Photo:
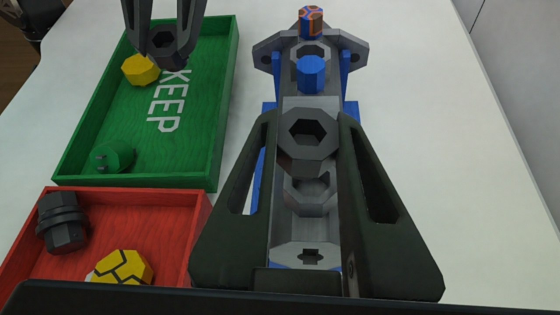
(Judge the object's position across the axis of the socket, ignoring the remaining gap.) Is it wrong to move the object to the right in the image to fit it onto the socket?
No

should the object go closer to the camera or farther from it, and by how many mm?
farther from the camera, 3.1 mm

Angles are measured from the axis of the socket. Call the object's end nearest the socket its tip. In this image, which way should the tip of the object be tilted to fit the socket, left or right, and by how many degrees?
Right, 6.2 degrees

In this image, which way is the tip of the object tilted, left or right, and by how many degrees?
Left, 6.2 degrees

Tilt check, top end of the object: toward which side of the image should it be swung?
Left
